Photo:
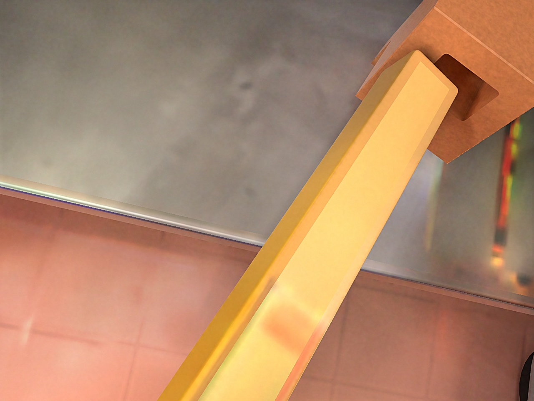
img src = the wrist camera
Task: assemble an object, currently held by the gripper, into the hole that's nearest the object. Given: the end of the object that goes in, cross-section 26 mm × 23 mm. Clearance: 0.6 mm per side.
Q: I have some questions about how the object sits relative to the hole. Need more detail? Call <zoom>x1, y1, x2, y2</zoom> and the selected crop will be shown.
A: <zoom>204, 0, 534, 330</zoom>
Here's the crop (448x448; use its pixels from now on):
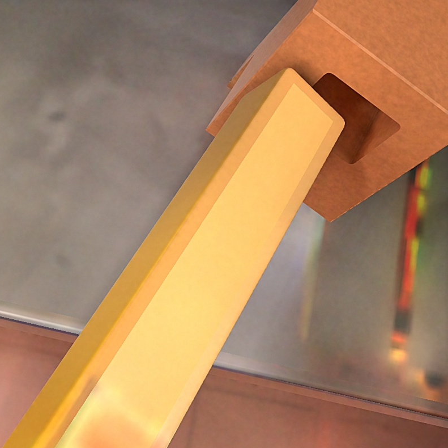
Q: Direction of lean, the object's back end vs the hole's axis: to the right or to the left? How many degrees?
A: Left, 1°
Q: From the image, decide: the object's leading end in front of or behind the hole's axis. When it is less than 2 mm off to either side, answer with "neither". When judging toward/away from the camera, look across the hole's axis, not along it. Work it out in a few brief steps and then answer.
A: Leading end at (294, 106), hole at (340, 120)
Gap along the axis ≈ 3.7 mm
Pushed straight in, it lands at (299, 98)
Its miss has a component of 1.9 px toward the viewer
Scale that way ≈ 2.5 px/mm
Offset = 1.9 / 2.5 = 0.8 mm
Answer: neither
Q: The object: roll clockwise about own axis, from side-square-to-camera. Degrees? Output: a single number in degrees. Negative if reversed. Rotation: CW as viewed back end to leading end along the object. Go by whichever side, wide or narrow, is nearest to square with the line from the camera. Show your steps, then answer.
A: Across its leading end, its midline runs from (265, 79) to (322, 132)
Square to the camera, that would run from (259, 86) to (330, 126)
So it's rolled about 20° clockwise
Answer: +20
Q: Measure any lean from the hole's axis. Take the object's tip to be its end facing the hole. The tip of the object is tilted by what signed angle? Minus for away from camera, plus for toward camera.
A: +5°
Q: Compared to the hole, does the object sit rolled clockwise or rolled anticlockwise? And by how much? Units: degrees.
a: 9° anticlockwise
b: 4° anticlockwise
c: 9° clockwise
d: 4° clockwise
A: c
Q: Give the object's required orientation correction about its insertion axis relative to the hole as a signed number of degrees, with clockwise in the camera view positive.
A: -9°
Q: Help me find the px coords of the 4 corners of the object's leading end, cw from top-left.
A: (243, 94), (289, 62), (349, 119), (298, 145)
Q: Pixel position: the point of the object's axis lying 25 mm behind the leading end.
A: (257, 165)
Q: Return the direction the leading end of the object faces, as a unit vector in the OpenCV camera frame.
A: [0.53, -0.77, 0.37]
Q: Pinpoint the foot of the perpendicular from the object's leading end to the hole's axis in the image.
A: (336, 128)
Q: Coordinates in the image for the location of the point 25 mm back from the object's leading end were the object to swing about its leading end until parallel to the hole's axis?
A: (261, 162)
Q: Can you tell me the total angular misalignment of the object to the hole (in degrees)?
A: 5°
